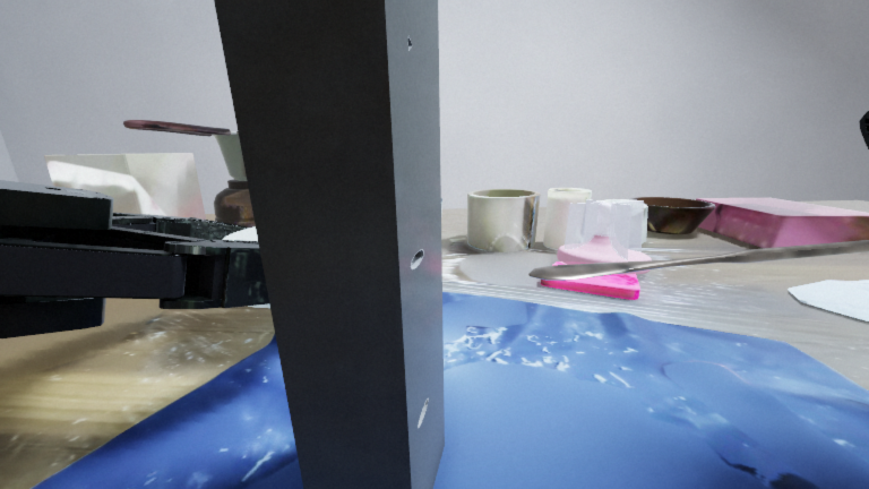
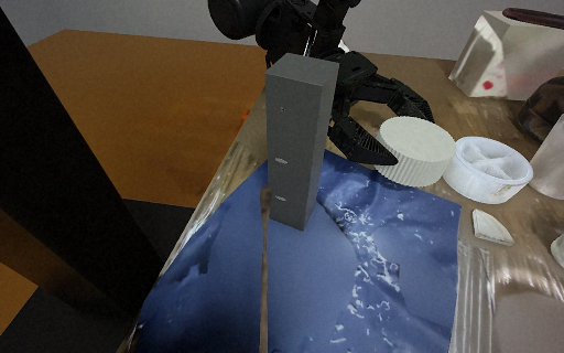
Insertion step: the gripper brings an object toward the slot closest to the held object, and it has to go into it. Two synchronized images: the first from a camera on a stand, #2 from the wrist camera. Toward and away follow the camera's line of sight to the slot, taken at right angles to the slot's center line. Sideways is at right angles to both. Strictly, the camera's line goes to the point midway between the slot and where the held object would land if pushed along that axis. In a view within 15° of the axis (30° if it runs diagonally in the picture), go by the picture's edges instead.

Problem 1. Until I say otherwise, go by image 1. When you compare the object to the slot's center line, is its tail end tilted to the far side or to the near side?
Far side

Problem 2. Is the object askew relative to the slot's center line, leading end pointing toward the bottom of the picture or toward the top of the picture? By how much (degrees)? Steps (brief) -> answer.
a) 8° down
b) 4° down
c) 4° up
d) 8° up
Leading end at (529, 275)
50 mm back along its center line: (690, 261)
If it were straight, that would be at (767, 293)
The difference has a component of 28.7 px toward the top of the picture
At about 3.97 px/mm, that's 28.7 / 3.97 = 7.2 mm
Its tail end leans asin(7.2 / 50) = 8° that way, so its leading end points toward the bottom of the picture
Final answer: a

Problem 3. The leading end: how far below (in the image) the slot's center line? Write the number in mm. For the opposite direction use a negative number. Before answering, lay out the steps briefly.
Leading end at (529, 275), slot at (417, 259)
Gap along the axis ≈ 30.2 mm
Pushed straight in, it lands at (417, 266)
Its miss has a component of 7.6 px toward the bottom of the picture
Scale that way ≈ 3.59 px/mm
Offset = 7.6 / 3.59 = 2.1 mm
Final answer: 2.1
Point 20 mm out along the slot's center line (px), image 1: (490, 264)
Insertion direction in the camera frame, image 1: [-0.97, -0.06, 0.25]
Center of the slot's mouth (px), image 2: (281, 160)
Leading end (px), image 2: (265, 184)
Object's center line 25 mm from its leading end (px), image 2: (265, 209)
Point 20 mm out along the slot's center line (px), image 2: (271, 175)
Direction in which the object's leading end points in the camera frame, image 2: [-0.03, -0.73, 0.68]
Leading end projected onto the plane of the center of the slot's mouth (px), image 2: (280, 162)

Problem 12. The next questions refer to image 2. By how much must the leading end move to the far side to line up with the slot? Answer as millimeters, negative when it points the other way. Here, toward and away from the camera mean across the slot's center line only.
-2.1

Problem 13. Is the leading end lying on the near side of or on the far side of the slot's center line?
Far side
